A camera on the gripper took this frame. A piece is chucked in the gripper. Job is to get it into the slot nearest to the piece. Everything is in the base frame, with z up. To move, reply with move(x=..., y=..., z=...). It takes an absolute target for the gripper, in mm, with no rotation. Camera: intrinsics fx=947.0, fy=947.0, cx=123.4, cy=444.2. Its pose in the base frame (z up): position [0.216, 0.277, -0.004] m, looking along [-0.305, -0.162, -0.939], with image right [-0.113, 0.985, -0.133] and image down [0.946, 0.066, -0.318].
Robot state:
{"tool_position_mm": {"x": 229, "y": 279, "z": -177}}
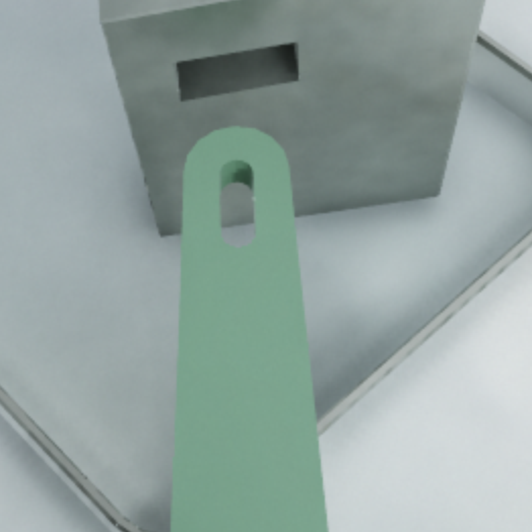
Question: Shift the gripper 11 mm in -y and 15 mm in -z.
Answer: move(x=229, y=268, z=-192)
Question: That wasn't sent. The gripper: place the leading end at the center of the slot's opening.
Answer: move(x=214, y=278, z=-175)
